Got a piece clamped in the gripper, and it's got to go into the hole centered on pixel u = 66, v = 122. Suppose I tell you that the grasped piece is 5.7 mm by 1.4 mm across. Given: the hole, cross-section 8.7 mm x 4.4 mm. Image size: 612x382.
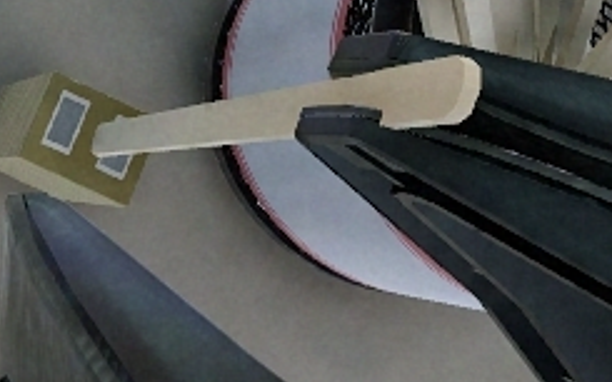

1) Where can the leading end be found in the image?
(97, 140)
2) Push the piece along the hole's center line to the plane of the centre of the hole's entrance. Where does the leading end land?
(93, 140)
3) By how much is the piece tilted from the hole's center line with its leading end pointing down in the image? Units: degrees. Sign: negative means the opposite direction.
+1
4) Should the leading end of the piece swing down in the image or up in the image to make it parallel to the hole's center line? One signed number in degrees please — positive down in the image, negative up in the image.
-1
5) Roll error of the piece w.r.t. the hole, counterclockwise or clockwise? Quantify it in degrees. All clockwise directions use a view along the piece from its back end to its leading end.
counterclockwise, 8°
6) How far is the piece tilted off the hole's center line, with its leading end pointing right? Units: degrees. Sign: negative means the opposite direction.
+1
